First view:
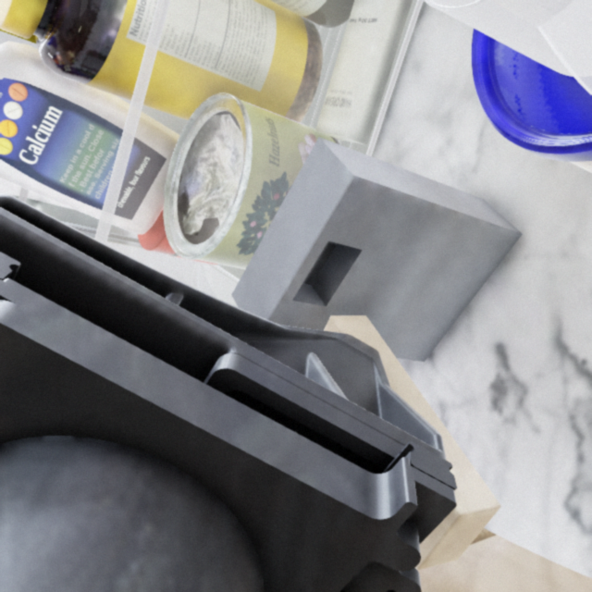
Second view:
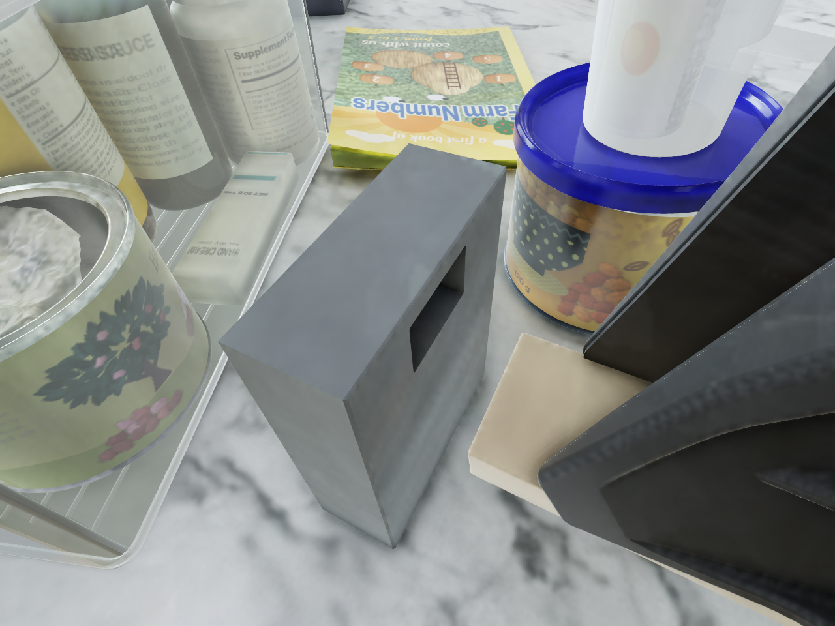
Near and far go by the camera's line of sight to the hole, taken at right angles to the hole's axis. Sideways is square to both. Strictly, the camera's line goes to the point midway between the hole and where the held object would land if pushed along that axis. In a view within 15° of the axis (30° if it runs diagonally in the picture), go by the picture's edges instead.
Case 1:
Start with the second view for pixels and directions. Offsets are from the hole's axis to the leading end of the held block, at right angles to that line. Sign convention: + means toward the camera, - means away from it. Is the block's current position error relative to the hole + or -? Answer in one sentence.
The error is +.

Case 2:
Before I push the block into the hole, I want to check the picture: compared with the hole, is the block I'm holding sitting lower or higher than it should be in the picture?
lower

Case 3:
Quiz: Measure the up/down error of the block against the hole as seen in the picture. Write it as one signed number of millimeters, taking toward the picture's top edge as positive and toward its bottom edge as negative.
-13 mm

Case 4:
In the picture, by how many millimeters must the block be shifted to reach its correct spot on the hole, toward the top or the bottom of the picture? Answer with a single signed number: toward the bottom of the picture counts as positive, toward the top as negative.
-13 mm
